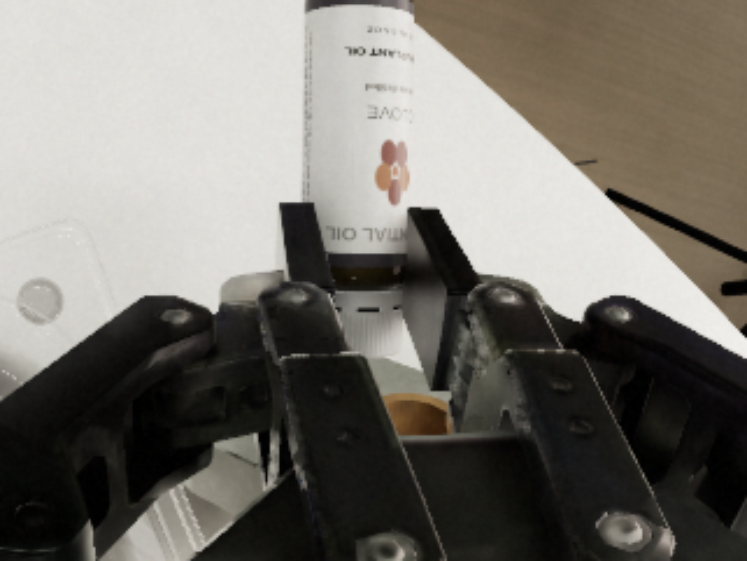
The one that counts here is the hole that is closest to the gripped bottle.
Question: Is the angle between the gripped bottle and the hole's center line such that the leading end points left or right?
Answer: Right
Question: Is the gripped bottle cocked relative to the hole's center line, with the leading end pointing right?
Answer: Yes
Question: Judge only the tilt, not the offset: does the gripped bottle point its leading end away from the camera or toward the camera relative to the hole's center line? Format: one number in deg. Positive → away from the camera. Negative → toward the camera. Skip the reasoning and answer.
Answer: -25
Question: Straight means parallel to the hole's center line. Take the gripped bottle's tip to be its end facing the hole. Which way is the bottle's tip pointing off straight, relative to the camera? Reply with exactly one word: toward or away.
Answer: toward
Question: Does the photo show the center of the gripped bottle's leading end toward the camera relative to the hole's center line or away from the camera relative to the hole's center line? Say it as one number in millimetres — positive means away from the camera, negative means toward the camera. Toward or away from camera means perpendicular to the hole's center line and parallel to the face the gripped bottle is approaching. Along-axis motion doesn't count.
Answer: -6
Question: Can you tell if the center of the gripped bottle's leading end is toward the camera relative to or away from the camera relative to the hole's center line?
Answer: Toward
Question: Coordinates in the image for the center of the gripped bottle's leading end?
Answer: (352, 350)
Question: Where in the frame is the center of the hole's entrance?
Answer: (410, 432)
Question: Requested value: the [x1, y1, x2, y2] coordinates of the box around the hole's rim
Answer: [359, 400, 460, 467]
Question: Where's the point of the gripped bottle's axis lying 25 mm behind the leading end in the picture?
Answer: (355, 234)
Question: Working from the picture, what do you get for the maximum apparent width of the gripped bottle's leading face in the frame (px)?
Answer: 98
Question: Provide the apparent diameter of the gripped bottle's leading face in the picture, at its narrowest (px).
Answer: 18
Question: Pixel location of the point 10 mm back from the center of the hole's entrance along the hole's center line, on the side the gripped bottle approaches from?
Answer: (413, 400)
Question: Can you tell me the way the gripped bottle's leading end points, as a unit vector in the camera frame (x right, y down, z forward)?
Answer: [-0.02, 1.00, 0.03]
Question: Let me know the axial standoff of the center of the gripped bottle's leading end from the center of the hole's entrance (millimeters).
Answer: 27
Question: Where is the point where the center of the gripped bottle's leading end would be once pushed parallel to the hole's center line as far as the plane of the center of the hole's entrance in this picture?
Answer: (347, 443)
